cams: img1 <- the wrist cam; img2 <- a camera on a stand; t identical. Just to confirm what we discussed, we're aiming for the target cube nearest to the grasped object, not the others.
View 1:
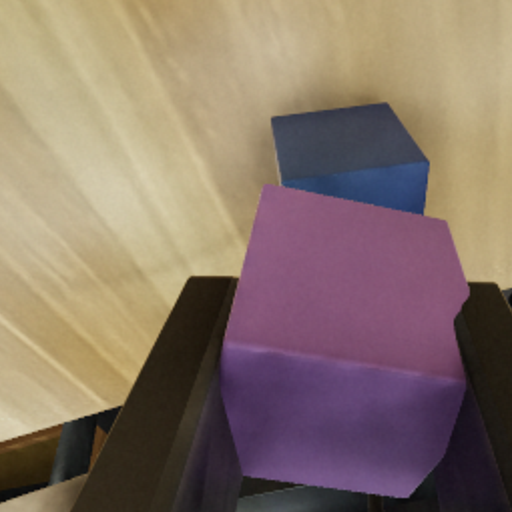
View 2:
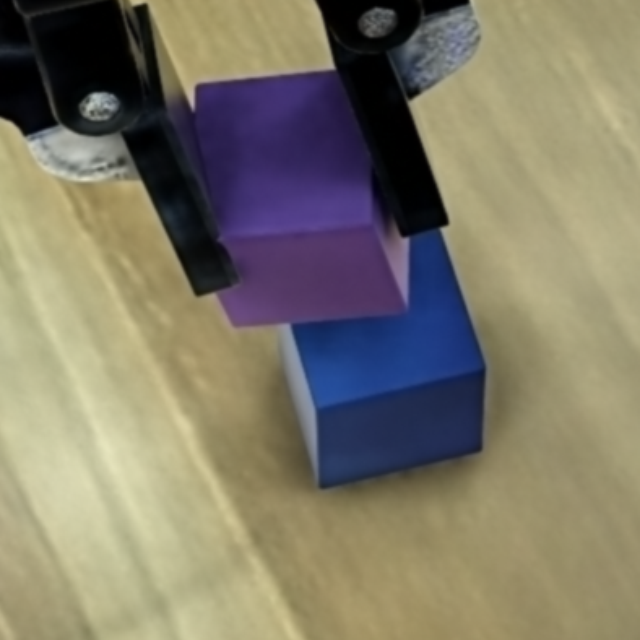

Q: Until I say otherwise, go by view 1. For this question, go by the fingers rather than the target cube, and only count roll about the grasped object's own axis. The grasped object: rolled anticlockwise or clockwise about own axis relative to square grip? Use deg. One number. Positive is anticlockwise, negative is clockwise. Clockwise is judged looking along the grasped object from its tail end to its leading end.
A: -13.2
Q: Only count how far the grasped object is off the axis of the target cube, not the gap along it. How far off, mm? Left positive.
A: 6 mm
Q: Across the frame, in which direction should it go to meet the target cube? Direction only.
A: right
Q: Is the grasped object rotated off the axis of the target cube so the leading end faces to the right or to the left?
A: right
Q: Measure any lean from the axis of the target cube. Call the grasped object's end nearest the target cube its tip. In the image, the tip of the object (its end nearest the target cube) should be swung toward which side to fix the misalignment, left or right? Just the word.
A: left
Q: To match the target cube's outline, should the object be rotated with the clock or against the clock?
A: against
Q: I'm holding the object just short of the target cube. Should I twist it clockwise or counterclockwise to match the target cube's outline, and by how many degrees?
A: Counterclockwise, 16.0 degrees.
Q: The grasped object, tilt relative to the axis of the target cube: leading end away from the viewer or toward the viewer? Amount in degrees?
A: away, 3.7°
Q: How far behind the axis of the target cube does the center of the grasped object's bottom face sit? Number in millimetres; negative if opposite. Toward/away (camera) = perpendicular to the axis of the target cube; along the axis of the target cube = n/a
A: -7
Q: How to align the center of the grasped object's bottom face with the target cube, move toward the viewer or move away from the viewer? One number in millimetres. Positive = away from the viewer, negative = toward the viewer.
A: 7
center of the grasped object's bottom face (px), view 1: (334, 267)
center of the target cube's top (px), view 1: (357, 229)
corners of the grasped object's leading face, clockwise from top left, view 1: (263, 180), (448, 218), (389, 333), (240, 307)
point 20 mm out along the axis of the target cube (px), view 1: (389, 314)
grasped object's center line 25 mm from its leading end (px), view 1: (333, 432)
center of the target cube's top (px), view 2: (378, 315)
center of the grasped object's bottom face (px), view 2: (321, 243)
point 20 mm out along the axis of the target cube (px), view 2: (378, 242)
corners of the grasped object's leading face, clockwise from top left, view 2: (237, 175), (410, 158), (409, 315), (231, 330)
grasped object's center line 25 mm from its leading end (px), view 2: (282, 153)
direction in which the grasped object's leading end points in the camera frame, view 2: [0.24, 0.50, 0.84]
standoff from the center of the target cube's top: 14 mm
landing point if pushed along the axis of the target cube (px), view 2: (323, 294)
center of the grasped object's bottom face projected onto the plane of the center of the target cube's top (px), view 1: (319, 211)
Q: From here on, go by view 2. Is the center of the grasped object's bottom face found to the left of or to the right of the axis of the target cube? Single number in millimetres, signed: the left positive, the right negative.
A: 8
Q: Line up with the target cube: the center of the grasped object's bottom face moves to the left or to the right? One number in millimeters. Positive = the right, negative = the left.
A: 8
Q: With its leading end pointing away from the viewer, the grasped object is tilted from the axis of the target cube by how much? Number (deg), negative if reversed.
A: 1.5
